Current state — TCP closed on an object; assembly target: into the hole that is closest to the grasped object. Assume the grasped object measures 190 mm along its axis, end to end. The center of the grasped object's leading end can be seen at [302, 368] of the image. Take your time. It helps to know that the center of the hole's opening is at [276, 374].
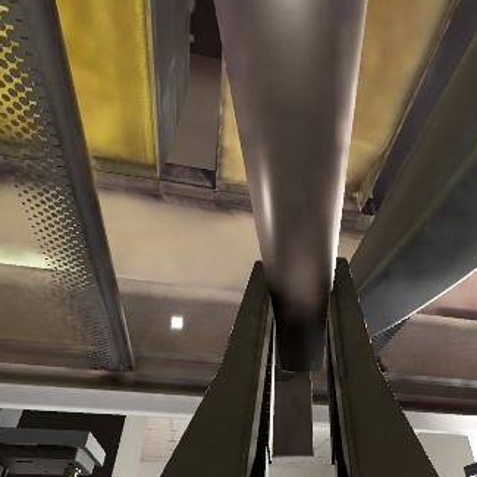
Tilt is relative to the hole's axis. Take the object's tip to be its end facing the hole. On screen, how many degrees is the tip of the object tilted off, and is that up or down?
8°, down

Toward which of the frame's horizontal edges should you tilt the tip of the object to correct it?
Toward the top edge

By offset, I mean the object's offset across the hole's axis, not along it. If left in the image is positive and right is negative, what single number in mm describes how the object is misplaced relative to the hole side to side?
-9.7 mm

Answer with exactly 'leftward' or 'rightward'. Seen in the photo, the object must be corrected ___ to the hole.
leftward

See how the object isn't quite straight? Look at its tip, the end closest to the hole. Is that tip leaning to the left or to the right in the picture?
Right

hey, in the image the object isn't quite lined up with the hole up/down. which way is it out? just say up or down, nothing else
up

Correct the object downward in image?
Yes

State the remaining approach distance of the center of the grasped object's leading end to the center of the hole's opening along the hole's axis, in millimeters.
Can't tell exactly when looking along the axis: roughly 0 to 11 mm. A side view would help.

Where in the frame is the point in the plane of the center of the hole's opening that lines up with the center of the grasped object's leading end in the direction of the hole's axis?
[299, 370]

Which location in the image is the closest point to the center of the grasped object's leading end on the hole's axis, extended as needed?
[278, 372]
